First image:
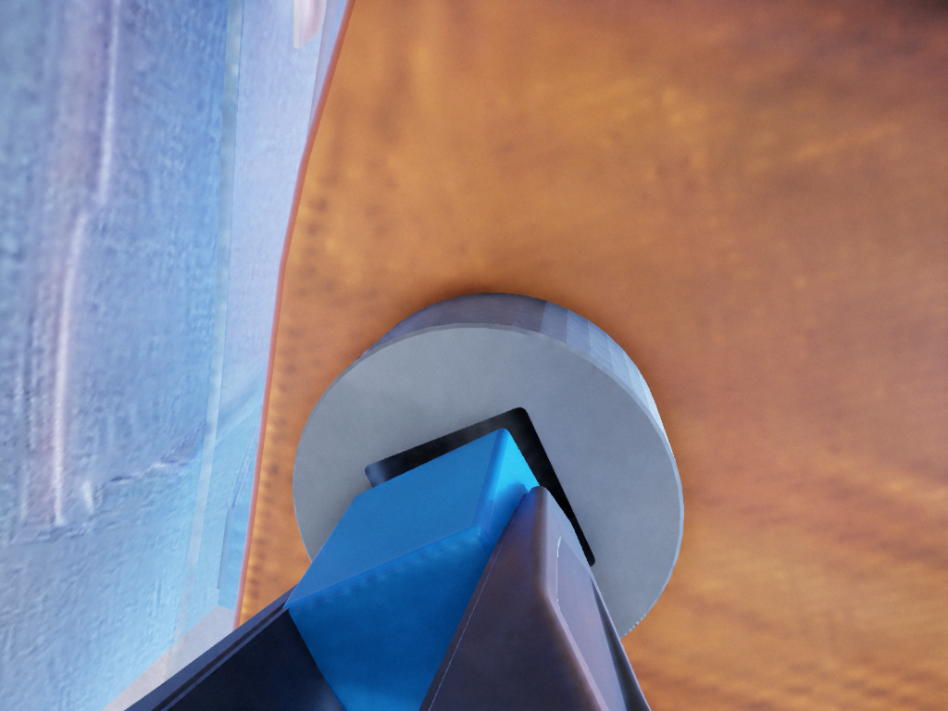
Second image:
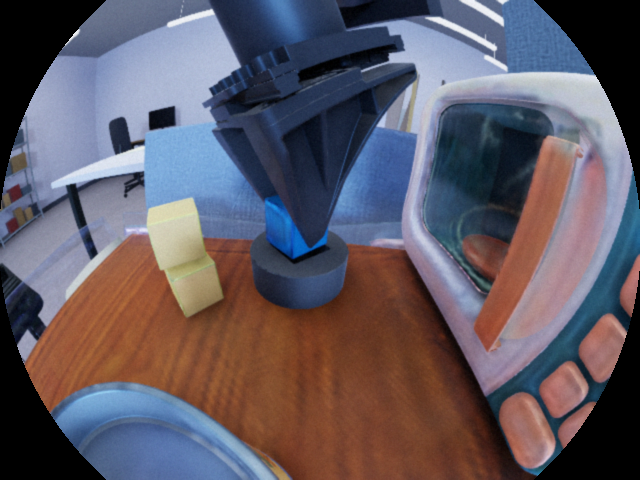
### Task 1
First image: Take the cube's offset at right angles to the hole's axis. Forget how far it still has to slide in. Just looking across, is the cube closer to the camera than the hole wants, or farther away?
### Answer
farther away

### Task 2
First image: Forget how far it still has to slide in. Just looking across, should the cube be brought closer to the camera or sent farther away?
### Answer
closer

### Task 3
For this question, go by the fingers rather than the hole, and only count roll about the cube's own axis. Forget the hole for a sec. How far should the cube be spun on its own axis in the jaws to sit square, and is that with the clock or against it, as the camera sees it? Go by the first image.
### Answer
5.2 degrees with the clock

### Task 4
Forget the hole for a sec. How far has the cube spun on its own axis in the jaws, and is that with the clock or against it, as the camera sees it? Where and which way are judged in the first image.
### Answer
5.2 degrees against the clock

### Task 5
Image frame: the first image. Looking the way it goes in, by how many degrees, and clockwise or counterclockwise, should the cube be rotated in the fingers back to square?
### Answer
It should be rotated 5.2° clockwise back to square.

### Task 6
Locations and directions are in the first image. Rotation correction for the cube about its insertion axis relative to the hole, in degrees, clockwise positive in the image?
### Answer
+4.2

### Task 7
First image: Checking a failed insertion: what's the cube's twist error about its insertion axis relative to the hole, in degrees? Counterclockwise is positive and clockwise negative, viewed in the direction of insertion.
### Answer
4.2°

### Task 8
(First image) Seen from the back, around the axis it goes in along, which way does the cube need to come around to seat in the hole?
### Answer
Clockwise
